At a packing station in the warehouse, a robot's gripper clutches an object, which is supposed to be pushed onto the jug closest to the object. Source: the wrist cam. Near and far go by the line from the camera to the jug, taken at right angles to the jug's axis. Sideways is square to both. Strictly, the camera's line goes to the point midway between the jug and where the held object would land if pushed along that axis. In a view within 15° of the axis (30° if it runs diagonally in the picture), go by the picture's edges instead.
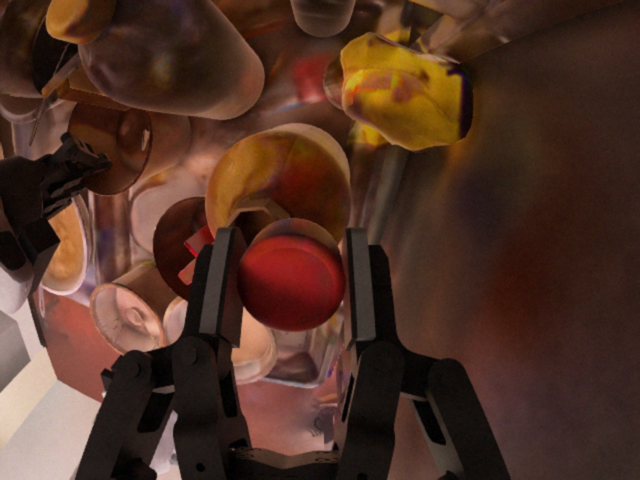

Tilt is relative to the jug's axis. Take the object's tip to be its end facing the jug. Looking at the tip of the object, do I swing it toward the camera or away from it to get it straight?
Toward
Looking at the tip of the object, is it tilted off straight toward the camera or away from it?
Away
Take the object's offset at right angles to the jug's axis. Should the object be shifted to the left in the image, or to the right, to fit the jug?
It should be shifted to the left.
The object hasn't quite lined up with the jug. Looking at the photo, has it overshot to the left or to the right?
It has overshot to the right.
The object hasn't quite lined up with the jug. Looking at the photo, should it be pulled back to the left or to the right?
It should be pulled back to the left.
